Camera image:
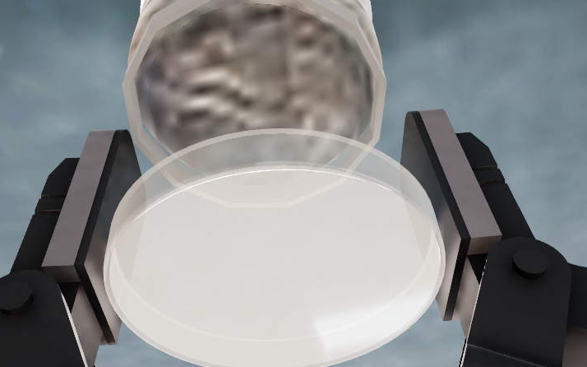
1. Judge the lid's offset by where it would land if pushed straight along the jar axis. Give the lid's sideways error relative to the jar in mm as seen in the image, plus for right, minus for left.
+3.4 mm

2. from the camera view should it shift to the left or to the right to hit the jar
to the left

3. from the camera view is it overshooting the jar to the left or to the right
to the right

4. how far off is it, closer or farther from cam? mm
farther, 13.4 mm

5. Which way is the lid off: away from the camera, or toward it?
away

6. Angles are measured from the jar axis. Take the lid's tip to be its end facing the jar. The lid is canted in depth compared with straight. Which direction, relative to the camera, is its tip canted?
Toward the camera

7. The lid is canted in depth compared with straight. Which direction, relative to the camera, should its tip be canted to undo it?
Away from the camera
